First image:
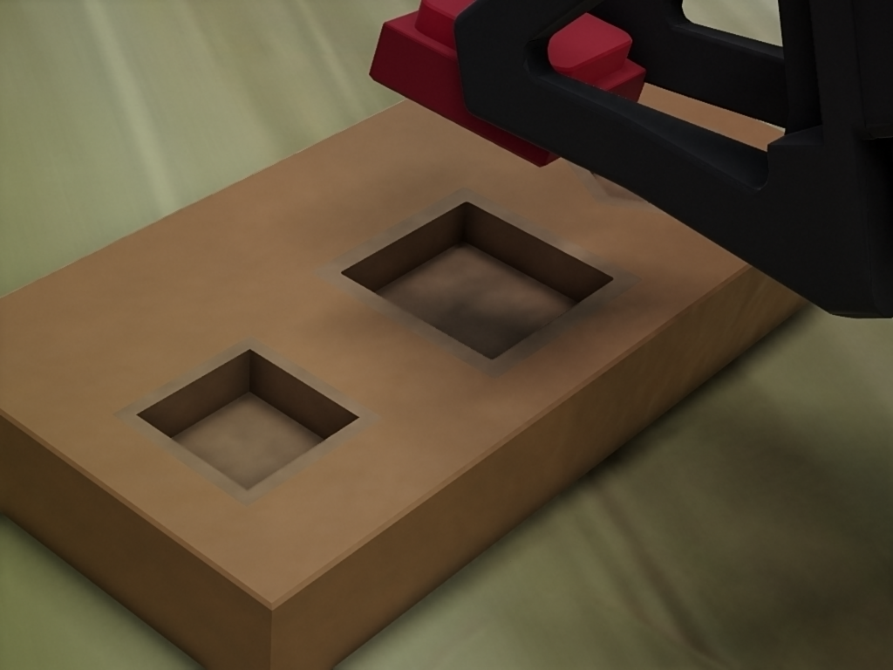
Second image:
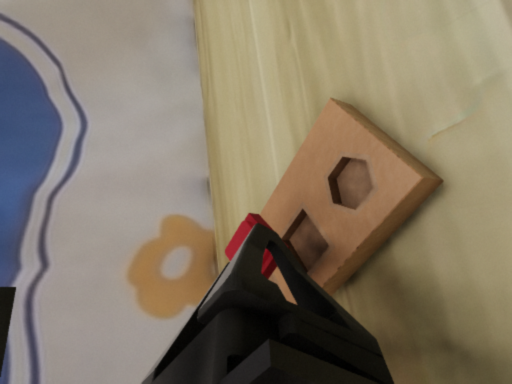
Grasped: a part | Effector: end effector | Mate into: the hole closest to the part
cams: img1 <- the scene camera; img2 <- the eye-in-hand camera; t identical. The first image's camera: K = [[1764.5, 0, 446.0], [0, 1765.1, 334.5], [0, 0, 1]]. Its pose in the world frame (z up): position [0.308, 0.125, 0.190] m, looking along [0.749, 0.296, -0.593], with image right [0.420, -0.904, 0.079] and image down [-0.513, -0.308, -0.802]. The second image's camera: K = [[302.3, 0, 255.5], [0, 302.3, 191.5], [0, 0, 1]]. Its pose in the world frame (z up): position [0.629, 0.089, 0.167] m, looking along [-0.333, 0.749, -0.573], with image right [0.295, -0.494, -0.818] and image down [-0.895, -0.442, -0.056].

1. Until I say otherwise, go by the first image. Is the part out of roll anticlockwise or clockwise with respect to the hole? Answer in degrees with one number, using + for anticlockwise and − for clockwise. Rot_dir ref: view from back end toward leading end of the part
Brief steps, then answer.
Across its leading end, its midline runs from x=419, y=58 to x=589, y=145
Matched to the hole, that would run from x=427, y=55 to x=581, y=148
So it's rolled about 9° anticlockwise
So: +9
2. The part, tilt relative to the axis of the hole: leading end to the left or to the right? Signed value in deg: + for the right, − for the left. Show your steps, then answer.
Leading end at x=502, y=100
10 mm back along its center line: x=521, y=43
If it were straight, that would be at x=508, y=43
The difference has a component of 12.6 px to the right
At about 6.53 px/mm, that's 12.6 / 6.53 = 1.9 mm
Its back end leans asin(1.9 / 10) = 11° that way, so its leading end points to the left
So: -11
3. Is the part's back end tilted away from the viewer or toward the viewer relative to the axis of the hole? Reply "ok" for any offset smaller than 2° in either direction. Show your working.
Leading end at x=502, y=100
10 mm back along its center line: x=521, y=43
If it were straight, that would be at x=508, y=43
The difference has a component of 3.0 px away from the viewer
At about 2.99 px/mm, that's 3.0 / 2.99 = 1.0 mm
Its back end leans asin(1.0 / 10) = 6° that way, so its leading end points toward the viewer
So: Away
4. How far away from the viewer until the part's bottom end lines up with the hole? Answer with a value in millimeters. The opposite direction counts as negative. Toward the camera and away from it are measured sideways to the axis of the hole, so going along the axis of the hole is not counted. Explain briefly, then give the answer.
The first image: leading end at x=502, y=100, hole at x=478, y=275
The second image: leading end at x=260, y=250, hole at x=302, y=242
Let g be the gap along the axis, d the offset away from the first image's camera, and s the offset to the right in the first image
s ≈ 0.8 mm
In the first image it looks 27.5 mm out along the axis: 0.83 g + 0.56 d = 27.5
In the second image it looks 3.0 mm across the axis (down is positive): -0.96 d + 0.27 s = 3.0
Solving: g = 35.1 mm, d = -2.9 mm
So: +2.9
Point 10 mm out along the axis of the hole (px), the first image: x=483, y=226
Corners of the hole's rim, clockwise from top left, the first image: x=339, y=272, x=466, y=201, x=615, y=278, x=491, y=360
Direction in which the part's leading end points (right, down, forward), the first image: [-0.28, 0.82, 0.50]
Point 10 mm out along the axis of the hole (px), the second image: x=291, y=243
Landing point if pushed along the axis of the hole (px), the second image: x=303, y=247
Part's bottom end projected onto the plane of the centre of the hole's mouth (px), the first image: x=482, y=286
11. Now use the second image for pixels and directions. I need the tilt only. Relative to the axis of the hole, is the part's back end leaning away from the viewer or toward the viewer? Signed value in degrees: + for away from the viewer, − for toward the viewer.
-12
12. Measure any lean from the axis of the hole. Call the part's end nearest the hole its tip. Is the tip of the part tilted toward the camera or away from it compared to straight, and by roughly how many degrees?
Away from the camera, 12°
